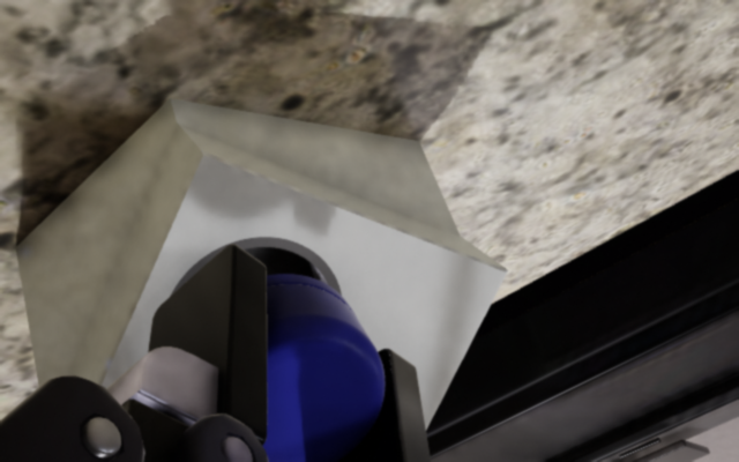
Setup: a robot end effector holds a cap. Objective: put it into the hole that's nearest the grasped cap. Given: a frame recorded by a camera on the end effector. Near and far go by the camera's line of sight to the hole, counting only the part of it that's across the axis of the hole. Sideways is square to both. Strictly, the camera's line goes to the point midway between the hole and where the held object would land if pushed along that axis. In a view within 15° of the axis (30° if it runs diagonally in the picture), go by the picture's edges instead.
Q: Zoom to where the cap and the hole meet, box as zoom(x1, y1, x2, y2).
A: zoom(120, 162, 420, 462)
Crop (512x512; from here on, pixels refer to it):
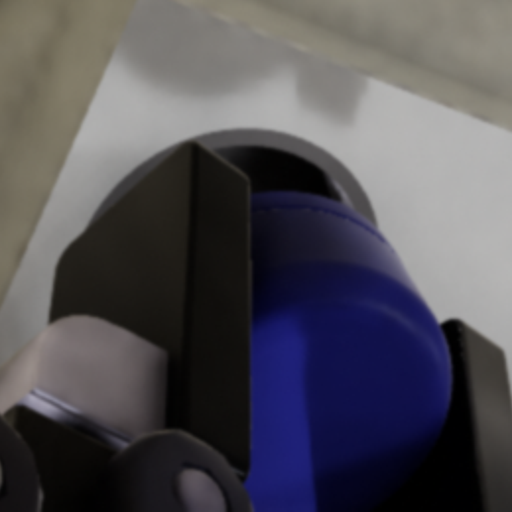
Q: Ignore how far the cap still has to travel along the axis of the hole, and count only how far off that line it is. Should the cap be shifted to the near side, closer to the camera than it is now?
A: No
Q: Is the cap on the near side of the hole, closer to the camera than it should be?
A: Yes
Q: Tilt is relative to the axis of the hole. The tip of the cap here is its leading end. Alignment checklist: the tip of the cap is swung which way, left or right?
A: right
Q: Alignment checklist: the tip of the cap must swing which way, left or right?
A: left
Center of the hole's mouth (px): (231, 277)
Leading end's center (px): (264, 322)
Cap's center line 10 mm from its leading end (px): (287, 374)
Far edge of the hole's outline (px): (295, 376)
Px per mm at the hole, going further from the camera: 7.6
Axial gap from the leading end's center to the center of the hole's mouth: 15 mm
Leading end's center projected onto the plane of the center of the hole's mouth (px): (225, 263)
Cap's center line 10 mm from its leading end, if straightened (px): (294, 368)
